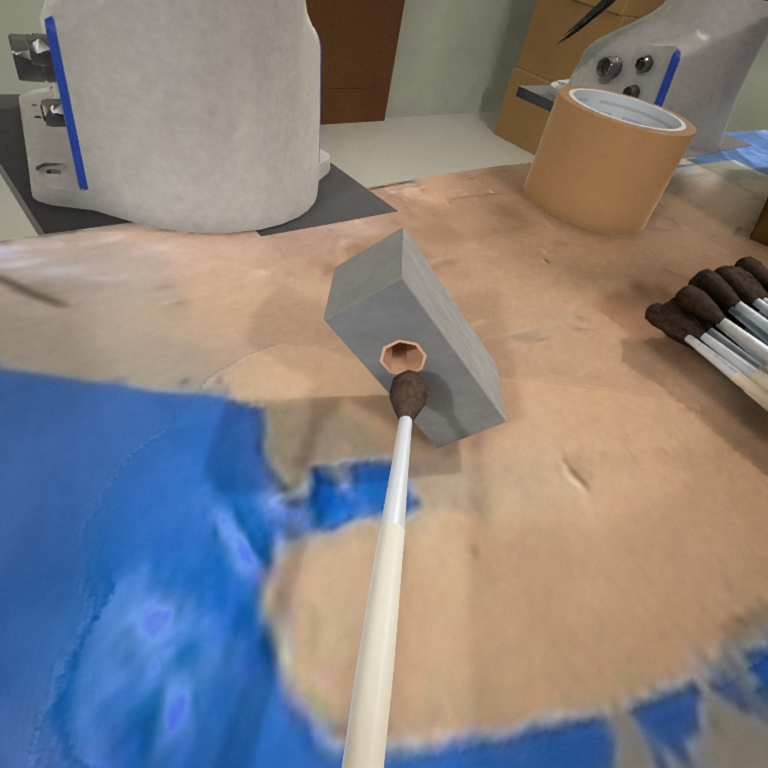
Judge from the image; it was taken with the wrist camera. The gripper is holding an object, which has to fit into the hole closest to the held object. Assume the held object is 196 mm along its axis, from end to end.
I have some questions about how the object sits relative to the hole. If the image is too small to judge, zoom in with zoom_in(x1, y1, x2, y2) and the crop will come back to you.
zoom_in(350, 310, 530, 490)
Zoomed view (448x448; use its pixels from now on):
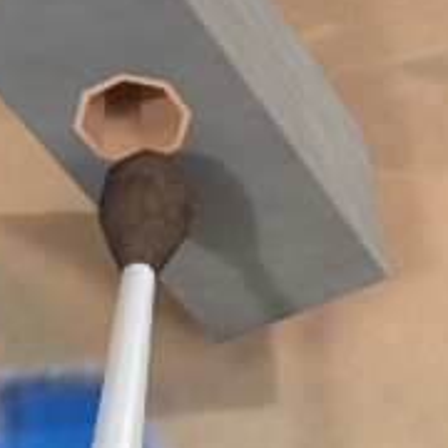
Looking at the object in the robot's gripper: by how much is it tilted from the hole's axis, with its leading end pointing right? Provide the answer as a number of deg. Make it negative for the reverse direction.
+4
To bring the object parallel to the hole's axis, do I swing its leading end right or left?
Left
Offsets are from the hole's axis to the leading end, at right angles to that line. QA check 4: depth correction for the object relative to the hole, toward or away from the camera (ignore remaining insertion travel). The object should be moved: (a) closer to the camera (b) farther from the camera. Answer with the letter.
a
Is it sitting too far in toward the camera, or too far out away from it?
Too far out away from it
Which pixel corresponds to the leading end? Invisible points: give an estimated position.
(151, 169)
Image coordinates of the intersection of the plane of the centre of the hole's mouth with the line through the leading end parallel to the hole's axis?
(151, 131)
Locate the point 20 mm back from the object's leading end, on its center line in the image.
(138, 275)
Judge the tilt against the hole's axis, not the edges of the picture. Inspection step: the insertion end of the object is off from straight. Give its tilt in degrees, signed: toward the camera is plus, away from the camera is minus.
-3°
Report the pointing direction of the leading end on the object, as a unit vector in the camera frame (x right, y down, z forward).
[0.12, -0.63, 0.76]
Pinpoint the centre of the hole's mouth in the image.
(132, 120)
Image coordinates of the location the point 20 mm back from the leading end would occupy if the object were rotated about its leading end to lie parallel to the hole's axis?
(150, 281)
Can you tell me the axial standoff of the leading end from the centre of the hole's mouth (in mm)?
7.6
